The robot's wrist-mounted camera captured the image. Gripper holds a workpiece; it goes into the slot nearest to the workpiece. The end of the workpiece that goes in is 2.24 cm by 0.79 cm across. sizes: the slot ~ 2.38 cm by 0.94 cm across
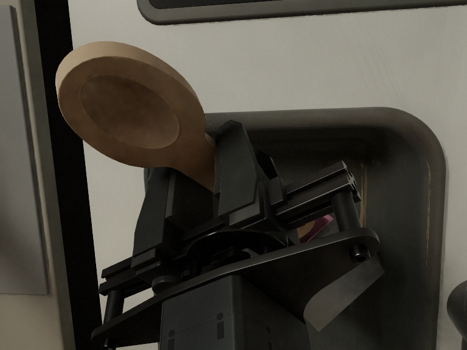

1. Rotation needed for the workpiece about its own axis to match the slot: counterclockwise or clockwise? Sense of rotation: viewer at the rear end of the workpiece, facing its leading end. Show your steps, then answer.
Across its leading end, its midline runs from x=292, y=235 to x=309, y=224
Matched to the slot, that would run from x=294, y=237 to x=307, y=222
So it's rolled about 16° clockwise
Final answer: counterclockwise
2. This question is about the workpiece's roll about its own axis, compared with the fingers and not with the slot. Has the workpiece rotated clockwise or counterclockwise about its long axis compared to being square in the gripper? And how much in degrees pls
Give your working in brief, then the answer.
Across its leading end, its midline runs from x=292, y=235 to x=309, y=224
Square in the fingers, that would run from x=291, y=233 to x=310, y=226
So it's rolled about 12° counterclockwise
Final answer: counterclockwise, 12°
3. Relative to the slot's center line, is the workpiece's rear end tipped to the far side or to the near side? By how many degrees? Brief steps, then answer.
If it were straight, the workpiece would be seen about 50° from end-on
It's seen about 30° from end-on
Its rear end leans 50 - 30 = 20° to the near side, so its leading end points to the far side
Final answer: near side, 20°
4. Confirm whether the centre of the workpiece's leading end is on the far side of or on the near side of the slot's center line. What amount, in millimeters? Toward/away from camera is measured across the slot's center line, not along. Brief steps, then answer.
Leading end at x=301, y=230, slot at x=308, y=231
Gap along the axis ≈ 7.1 mm
Pushed straight in, it lands at x=307, y=238
Its miss has a component of 4.3 px to the near side
Scale that way ≈ 1.23 px/mm
Offset = 4.3 / 1.23 = 3.5 mm
Final answer: near side, 3.5 mm
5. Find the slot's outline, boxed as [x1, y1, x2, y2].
[288, 213, 329, 250]
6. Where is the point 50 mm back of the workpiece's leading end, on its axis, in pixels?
x=254, y=197
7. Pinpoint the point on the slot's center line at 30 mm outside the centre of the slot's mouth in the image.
x=281, y=196
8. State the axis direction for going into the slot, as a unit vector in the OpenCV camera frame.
[0.56, 0.67, 0.49]
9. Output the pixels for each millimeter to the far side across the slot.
1.2
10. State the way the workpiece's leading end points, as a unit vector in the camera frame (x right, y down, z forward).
[0.53, 0.39, 0.75]
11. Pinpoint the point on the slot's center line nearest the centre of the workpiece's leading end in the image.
x=302, y=223
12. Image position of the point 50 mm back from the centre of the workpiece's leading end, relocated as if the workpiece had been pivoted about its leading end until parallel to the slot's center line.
x=250, y=166
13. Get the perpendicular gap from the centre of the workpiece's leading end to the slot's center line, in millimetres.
4.4 mm
